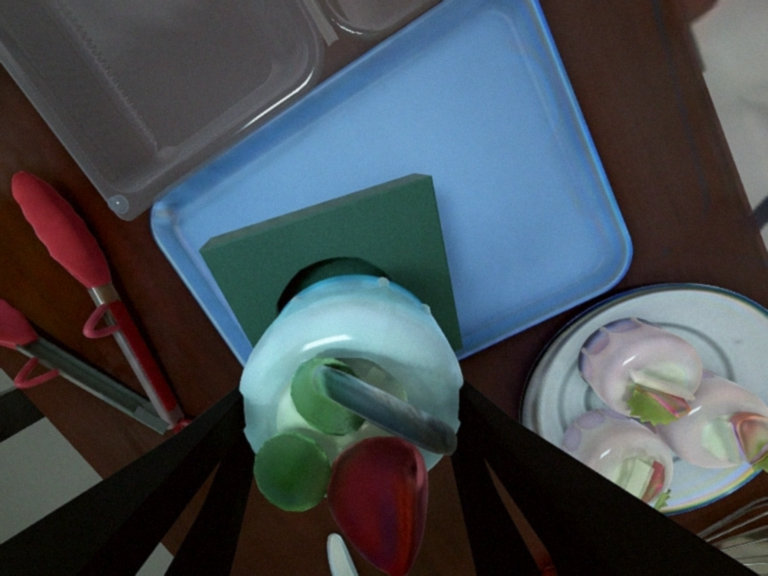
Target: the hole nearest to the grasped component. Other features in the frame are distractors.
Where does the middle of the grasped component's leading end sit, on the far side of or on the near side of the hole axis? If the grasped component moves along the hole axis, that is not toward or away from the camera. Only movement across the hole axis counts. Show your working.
Leading end at [356, 356], hole at [341, 316]
Gap along the axis ≈ 53.8 mm
Pushed straight in, it lands at [337, 300]
Its miss has a component of 16.5 px to the near side
Scale that way ≈ 1.63 px/mm
Offset = 16.5 / 1.63 = 10.1 mm
=> Near side
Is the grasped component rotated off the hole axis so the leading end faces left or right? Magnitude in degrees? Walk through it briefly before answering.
Leading end at [356, 356]
50 mm back along its center line: [351, 464]
If it were straight, that would be at [394, 471]
The difference has a component of 38.1 px left
At about 4.23 px/mm, that's 38.1 / 4.23 = 9.0 mm
Its rear end leans asin(9.0 / 50) = 10° that way, so its leading end points right
=> 10° right
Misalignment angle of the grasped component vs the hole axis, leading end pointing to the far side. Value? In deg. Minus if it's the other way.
7
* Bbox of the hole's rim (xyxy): [275, 256, 400, 368]
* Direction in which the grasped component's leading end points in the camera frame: [-0.06, -0.31, 0.95]
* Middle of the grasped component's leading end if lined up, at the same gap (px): [360, 377]
